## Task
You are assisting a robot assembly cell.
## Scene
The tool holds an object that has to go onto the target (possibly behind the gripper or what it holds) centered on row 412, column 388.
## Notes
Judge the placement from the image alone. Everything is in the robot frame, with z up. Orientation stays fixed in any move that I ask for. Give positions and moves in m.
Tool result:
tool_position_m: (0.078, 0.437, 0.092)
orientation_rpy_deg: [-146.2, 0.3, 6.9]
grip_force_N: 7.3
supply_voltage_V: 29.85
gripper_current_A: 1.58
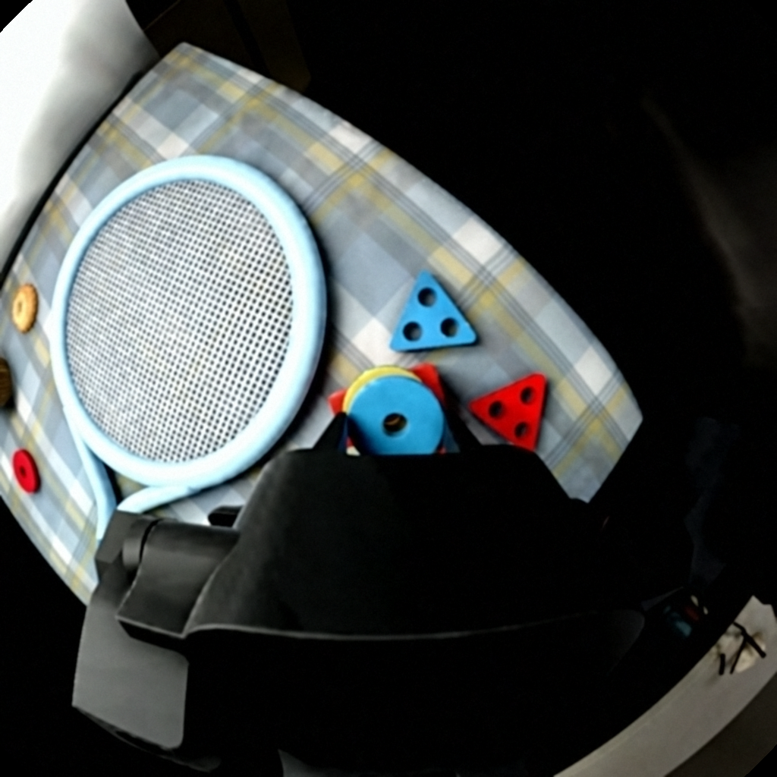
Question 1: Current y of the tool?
0.437 m
